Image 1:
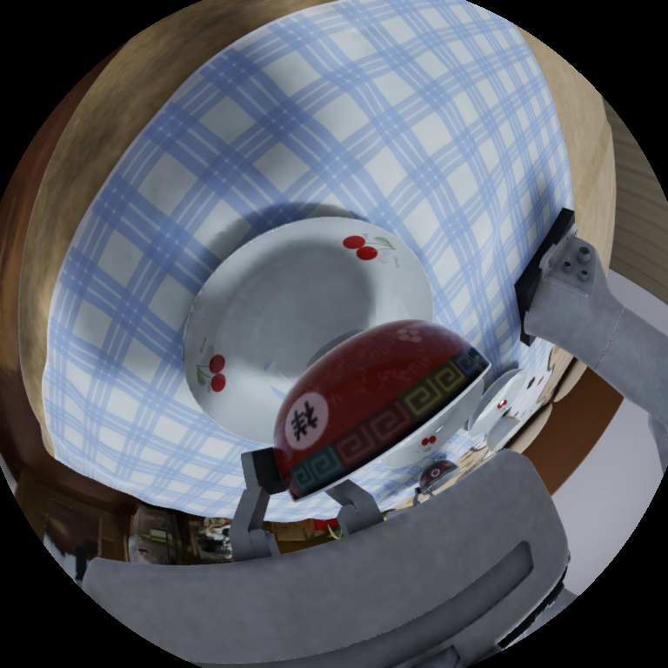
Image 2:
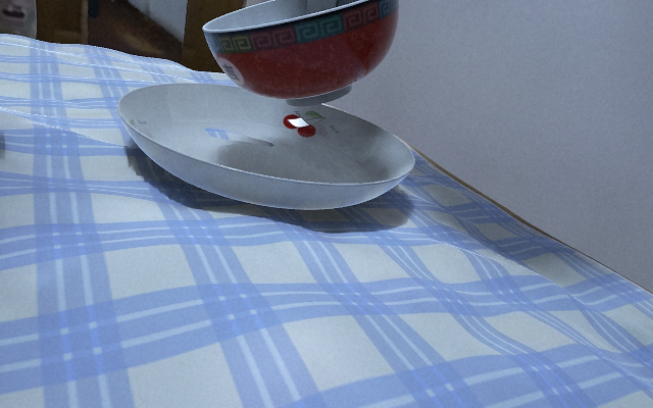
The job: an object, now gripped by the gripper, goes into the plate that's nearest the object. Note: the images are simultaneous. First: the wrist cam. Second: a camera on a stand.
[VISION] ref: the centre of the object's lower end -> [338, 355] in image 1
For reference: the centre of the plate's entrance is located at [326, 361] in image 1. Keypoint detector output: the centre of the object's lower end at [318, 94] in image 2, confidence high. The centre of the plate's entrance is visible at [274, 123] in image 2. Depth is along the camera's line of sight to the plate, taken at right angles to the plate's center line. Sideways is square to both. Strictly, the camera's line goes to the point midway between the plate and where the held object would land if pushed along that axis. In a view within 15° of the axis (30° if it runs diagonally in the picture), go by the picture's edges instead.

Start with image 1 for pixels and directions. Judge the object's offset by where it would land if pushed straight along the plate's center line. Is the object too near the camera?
Yes

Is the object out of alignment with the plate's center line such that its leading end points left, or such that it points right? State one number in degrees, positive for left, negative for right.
+1

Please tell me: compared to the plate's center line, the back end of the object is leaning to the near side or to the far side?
Far side
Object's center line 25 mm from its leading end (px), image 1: [363, 392]
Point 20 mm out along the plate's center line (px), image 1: [337, 380]
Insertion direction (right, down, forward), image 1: [-0.38, -0.50, 0.78]
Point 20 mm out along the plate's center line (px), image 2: [279, 93]
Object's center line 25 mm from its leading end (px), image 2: [310, 54]
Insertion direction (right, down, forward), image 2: [-0.22, 0.89, 0.40]
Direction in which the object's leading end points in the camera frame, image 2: [0.20, 0.86, 0.48]
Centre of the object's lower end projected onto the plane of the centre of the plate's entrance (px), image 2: [310, 133]
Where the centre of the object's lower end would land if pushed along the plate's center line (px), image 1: [322, 332]
